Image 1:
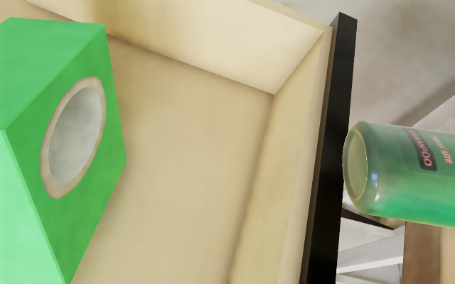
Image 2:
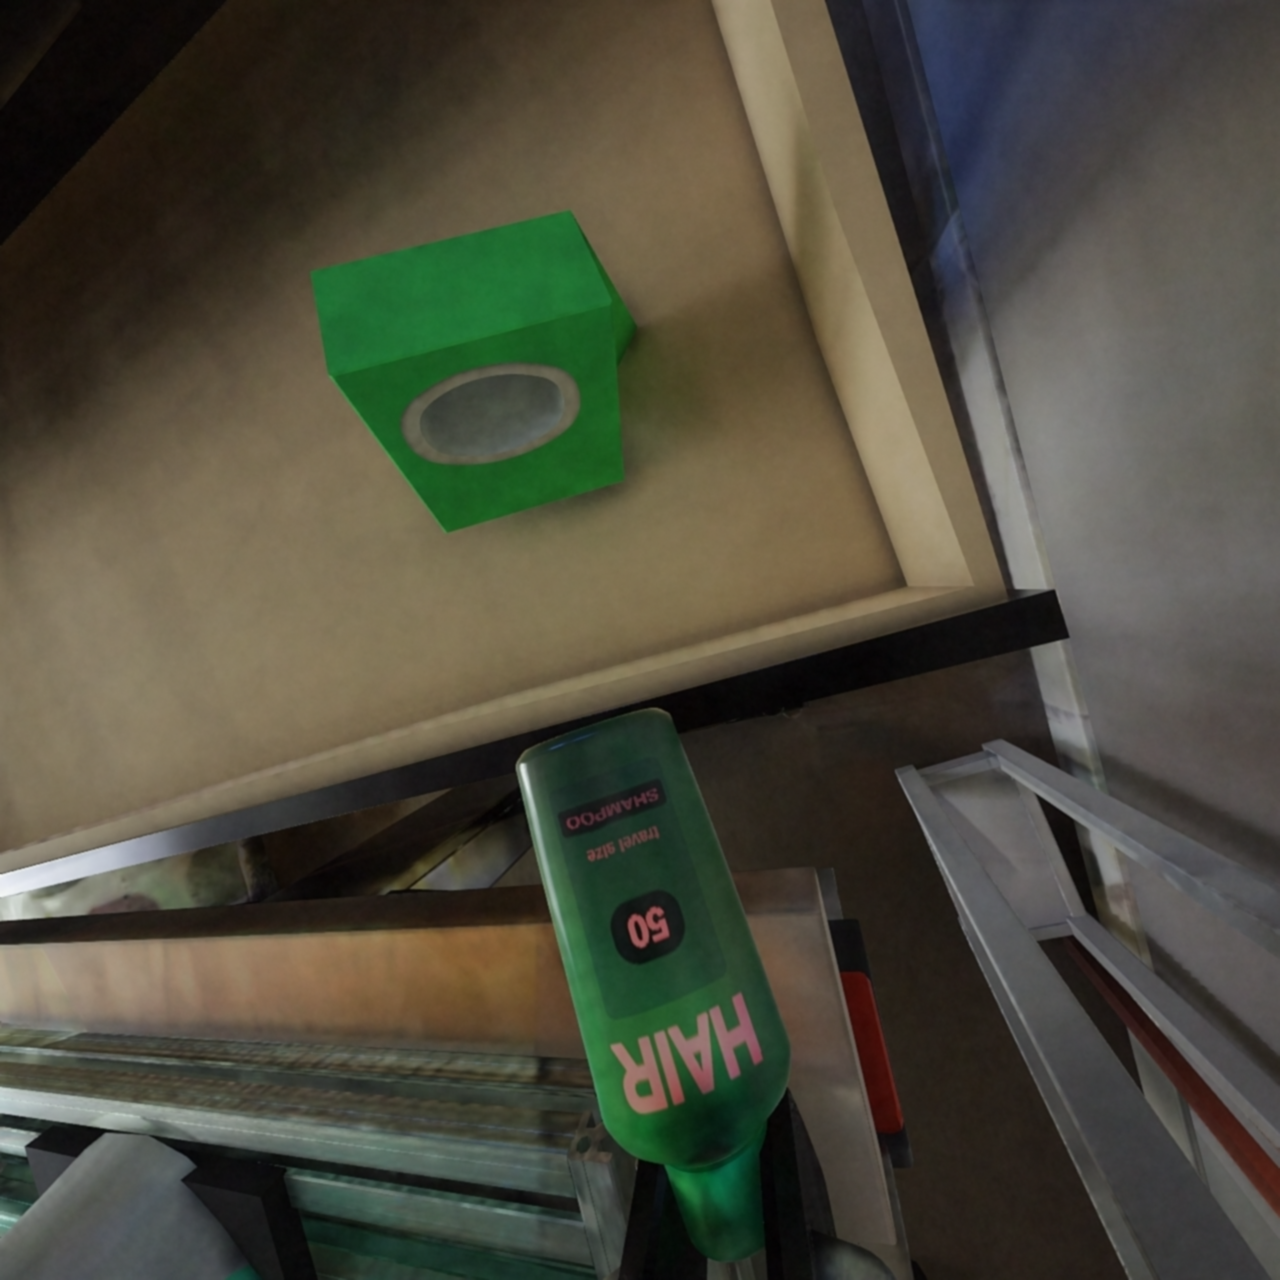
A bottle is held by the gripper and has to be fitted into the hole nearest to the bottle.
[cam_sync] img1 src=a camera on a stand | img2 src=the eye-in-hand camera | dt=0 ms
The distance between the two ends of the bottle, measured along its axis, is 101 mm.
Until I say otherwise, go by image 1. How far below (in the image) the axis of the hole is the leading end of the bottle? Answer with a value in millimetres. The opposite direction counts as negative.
2.5
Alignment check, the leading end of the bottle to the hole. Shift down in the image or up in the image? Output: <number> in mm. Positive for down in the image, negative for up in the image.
-2.5
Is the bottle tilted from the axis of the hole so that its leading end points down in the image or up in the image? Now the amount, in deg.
3° up
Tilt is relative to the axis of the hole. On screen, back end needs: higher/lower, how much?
Higher, 3°
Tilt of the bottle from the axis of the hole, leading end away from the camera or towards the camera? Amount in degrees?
2° towards
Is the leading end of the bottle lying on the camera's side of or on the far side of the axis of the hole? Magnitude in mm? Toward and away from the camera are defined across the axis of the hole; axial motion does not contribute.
1.7 mm to the far side
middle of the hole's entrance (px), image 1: (78, 132)
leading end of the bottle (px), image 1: (353, 163)
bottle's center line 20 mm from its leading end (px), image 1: (407, 171)
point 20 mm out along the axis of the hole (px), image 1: (131, 137)
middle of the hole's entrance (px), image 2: (494, 418)
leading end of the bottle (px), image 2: (591, 729)
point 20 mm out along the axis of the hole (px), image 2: (510, 468)
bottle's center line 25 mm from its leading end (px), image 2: (621, 829)
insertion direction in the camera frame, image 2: [-0.33, -0.89, 0.31]
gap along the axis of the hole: 102.0 mm
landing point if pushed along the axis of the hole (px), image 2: (496, 425)
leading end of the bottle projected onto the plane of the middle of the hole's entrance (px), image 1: (80, 139)
